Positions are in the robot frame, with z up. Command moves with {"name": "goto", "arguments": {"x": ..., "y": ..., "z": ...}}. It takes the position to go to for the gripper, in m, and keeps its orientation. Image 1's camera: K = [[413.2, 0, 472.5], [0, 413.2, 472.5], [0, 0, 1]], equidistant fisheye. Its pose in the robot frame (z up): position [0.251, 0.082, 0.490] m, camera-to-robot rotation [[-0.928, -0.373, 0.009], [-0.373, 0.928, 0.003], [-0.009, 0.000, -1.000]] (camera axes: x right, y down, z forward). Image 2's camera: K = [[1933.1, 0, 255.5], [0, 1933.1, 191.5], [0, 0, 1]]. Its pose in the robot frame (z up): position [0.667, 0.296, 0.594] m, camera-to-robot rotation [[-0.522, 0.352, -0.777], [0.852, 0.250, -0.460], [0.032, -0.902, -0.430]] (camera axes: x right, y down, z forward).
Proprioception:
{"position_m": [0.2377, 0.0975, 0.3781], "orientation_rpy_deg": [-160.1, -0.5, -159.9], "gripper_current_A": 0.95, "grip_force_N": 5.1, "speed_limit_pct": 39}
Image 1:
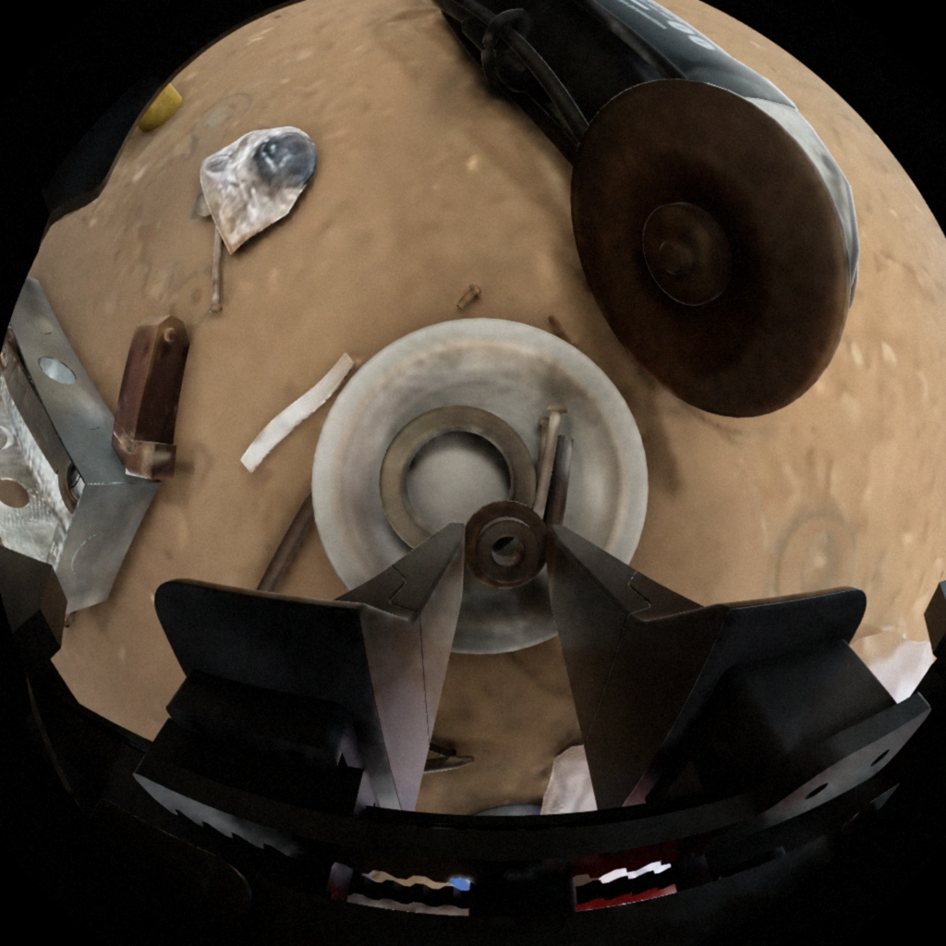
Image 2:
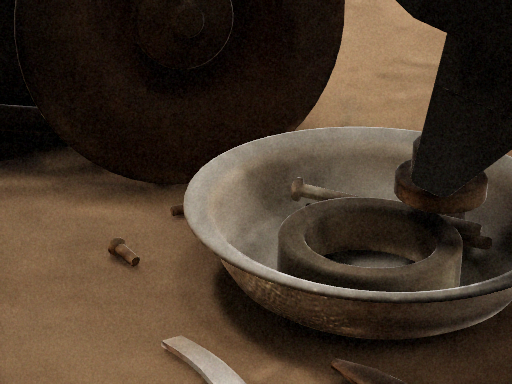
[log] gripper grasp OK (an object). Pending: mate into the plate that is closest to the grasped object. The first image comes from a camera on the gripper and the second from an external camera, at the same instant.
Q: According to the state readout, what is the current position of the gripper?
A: [0.2377, 0.0975, 0.3781]
